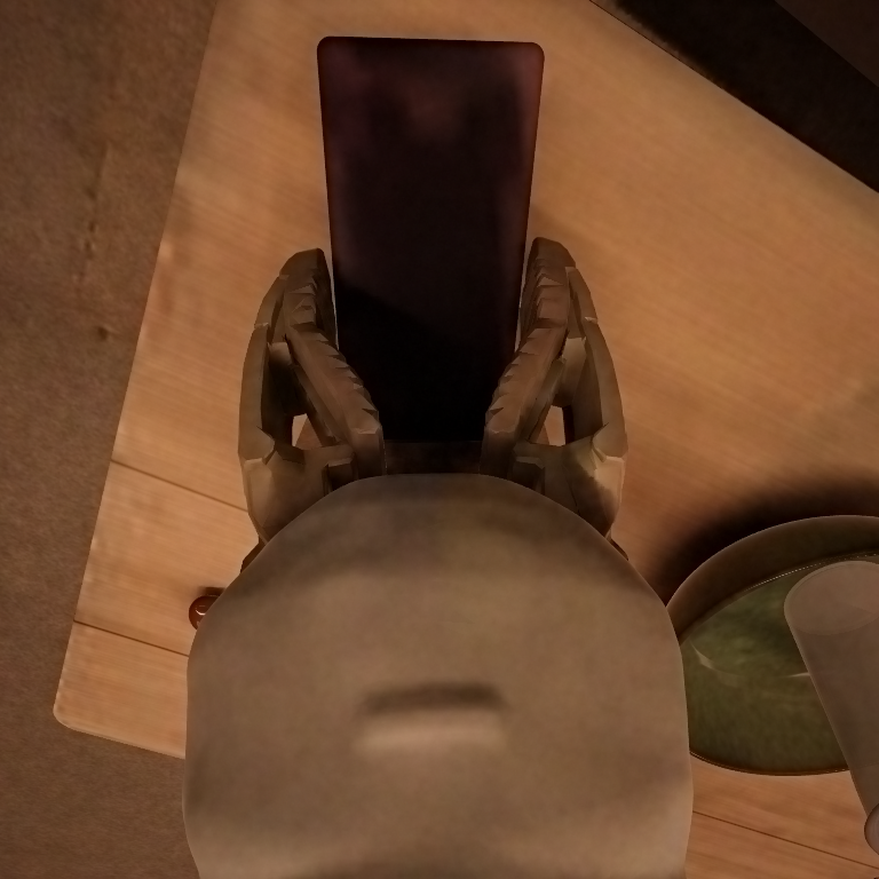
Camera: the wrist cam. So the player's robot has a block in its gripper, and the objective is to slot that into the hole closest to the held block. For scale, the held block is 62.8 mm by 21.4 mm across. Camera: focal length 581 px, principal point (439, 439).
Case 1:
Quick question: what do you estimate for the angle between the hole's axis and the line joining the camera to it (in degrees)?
58
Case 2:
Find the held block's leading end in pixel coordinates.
(425, 429)
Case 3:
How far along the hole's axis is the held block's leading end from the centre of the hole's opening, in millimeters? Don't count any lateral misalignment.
2.3 mm
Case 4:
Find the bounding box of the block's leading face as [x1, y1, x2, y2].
[346, 415, 503, 444]
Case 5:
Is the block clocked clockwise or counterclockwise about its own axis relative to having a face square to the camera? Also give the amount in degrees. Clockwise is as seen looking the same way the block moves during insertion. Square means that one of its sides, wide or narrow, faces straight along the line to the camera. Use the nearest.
0°
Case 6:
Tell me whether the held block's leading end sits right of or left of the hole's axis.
Left
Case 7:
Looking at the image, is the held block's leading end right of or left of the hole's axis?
Left
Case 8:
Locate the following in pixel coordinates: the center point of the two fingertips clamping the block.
(427, 261)
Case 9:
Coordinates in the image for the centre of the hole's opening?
(432, 427)
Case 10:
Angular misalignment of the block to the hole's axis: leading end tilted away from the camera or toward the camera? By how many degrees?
0°
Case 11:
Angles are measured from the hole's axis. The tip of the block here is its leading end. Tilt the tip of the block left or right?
Right
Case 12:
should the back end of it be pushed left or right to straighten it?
left
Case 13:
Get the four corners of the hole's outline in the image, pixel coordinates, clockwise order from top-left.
(359, 414), (508, 412), (513, 441), (351, 443)
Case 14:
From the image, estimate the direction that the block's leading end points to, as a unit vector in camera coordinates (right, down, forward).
[-0.03, 0.84, 0.54]
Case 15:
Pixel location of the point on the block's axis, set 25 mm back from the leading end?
(426, 373)
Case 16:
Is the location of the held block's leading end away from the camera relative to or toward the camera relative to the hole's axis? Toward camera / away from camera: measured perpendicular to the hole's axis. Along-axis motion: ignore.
Toward
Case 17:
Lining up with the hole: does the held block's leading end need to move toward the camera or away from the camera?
Away
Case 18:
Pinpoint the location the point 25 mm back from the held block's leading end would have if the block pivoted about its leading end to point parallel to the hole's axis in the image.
(422, 373)
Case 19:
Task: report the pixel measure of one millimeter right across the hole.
2.4
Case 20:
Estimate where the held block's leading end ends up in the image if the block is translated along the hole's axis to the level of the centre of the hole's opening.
(426, 434)
